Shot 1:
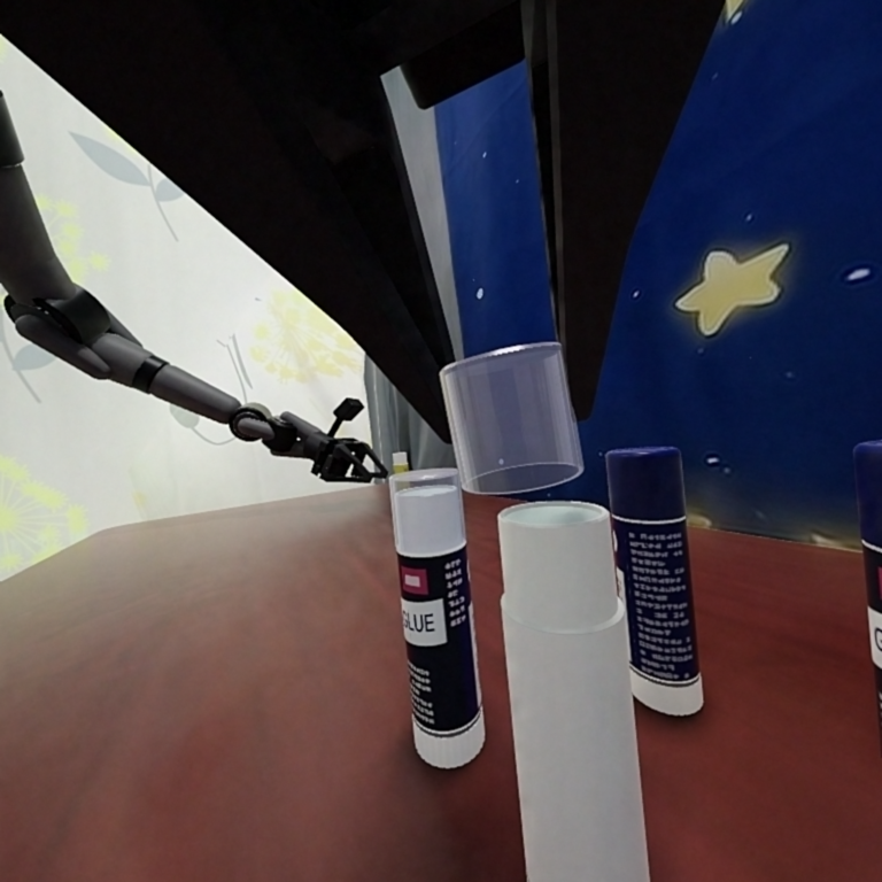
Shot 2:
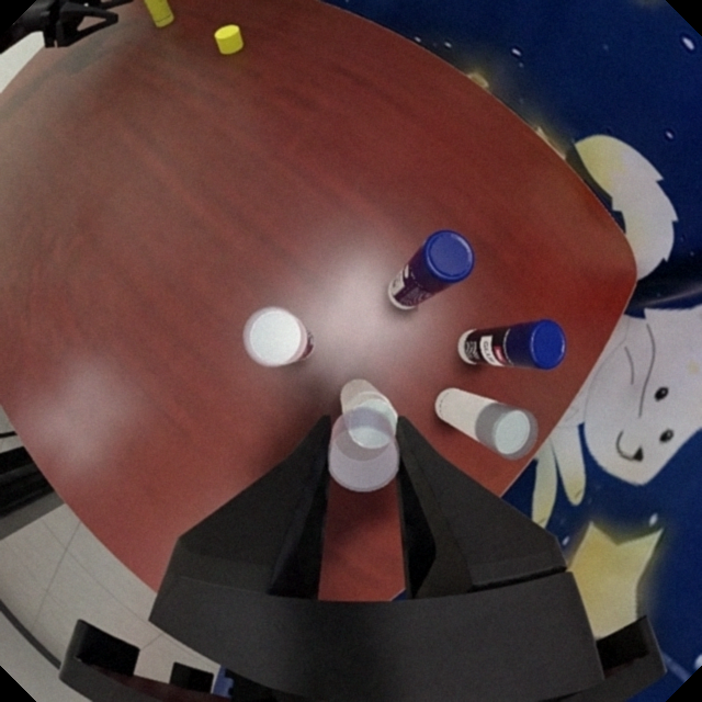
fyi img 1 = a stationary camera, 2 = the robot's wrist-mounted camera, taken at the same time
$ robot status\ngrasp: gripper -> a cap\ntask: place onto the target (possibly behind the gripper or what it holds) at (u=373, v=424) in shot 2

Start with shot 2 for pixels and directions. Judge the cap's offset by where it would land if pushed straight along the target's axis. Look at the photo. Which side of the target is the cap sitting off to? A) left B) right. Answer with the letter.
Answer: A

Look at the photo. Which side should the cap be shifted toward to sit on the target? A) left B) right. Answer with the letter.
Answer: B

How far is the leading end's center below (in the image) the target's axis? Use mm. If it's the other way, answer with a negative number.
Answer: 3

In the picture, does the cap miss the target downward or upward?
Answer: It misses downward in the picture.

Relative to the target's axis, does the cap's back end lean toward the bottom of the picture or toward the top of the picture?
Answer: Down

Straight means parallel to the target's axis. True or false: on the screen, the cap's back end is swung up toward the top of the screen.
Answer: False

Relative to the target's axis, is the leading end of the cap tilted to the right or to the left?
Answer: Right

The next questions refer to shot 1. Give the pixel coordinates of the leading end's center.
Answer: [520, 476]

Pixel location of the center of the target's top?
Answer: [550, 511]

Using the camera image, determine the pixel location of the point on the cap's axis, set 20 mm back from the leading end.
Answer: [503, 382]

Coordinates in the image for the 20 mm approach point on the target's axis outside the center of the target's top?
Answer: [542, 418]

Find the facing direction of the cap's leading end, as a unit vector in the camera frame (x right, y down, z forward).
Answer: [0.19, 0.98, 0.08]

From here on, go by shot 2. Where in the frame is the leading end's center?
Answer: [362, 435]

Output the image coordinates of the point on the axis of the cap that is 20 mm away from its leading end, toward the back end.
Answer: [363, 455]

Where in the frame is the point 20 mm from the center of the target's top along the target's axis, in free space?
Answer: [379, 436]

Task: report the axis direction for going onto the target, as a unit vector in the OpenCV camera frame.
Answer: [-0.05, 0.00, 1.00]

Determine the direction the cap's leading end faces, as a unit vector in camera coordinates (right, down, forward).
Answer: [0.02, -0.10, 1.00]

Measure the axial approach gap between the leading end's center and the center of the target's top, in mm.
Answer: 8 mm

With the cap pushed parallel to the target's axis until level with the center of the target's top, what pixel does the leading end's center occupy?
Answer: [361, 431]

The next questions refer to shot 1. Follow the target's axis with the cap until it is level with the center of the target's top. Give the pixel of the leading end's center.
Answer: [523, 515]
